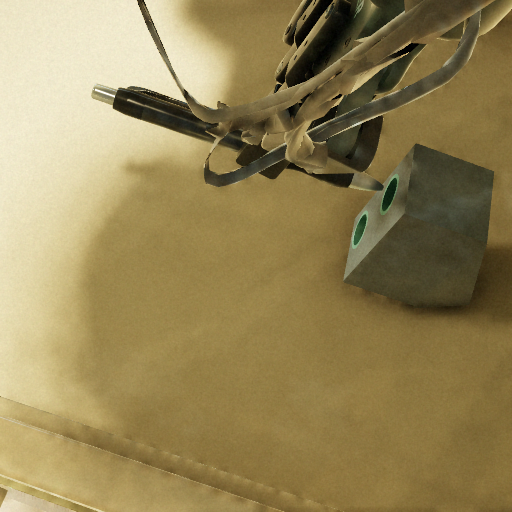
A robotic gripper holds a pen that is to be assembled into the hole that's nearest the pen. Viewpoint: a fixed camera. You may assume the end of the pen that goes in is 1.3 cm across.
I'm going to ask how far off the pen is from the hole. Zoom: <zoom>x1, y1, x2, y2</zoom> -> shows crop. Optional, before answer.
<zoom>330, 160, 430, 260</zoom>
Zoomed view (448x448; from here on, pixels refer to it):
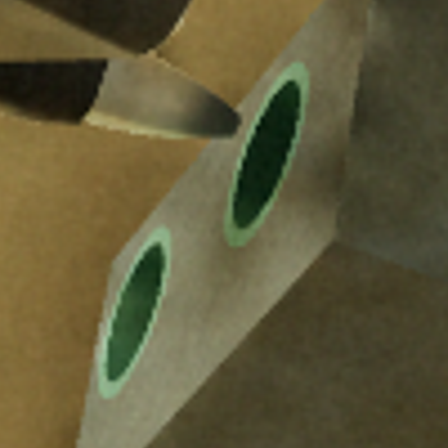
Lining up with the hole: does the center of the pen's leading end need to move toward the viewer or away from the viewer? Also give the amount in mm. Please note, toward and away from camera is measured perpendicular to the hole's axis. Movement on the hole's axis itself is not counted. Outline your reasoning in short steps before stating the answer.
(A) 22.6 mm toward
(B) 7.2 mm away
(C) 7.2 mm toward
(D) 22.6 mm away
Leading end at (238, 126), hole at (266, 155)
Gap along the axis ≈ 5.8 mm
Pushed straight in, it lands at (288, 144)
Its miss has a component of 17.5 px toward the viewer
Scale that way ≈ 2.43 px/mm
Offset = 17.5 / 2.43 = 7.2 mm
Final answer: B
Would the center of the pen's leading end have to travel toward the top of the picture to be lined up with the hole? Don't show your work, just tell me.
No
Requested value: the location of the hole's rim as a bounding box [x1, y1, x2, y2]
[232, 80, 300, 230]
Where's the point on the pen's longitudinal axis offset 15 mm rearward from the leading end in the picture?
(108, 83)
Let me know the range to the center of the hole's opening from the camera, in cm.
42.3 cm
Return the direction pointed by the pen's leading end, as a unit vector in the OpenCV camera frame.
[0.94, 0.30, 0.14]
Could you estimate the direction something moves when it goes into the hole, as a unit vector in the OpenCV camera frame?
[0.94, 0.31, 0.14]
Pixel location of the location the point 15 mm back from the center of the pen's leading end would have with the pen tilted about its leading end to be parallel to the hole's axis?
(109, 81)
